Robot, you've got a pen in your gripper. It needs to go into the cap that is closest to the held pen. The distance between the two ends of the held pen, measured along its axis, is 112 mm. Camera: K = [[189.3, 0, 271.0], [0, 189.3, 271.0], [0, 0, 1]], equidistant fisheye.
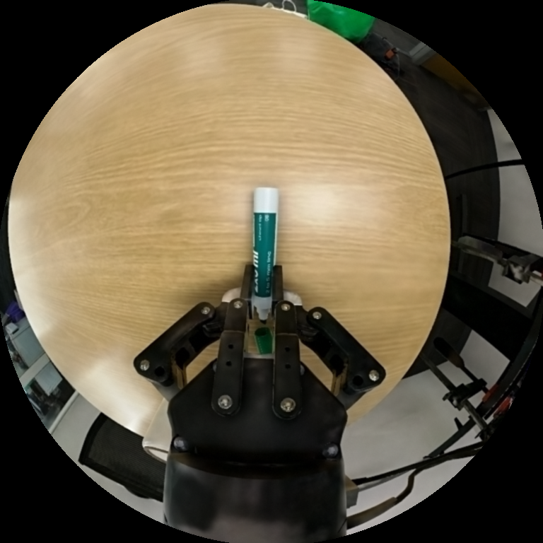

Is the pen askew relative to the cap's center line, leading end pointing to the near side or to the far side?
Far side
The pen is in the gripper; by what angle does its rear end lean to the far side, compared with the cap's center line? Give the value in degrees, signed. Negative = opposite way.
-3.3
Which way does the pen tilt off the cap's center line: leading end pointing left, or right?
Left
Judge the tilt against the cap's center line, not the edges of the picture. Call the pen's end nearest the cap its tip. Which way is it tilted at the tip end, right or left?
left
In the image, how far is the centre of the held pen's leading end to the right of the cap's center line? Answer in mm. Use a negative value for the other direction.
3.9
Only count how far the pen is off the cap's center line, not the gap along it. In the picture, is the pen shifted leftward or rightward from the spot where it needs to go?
It's shifted rightward.
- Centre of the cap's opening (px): (262, 331)
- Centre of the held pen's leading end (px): (264, 323)
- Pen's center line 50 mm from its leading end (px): (265, 270)
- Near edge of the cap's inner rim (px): (263, 335)
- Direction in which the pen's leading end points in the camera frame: [-0.04, 0.95, 0.32]
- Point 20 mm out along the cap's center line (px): (256, 313)
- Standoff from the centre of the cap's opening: 8.2 mm
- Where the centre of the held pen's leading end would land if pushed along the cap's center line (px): (266, 330)
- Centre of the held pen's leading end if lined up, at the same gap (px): (259, 324)
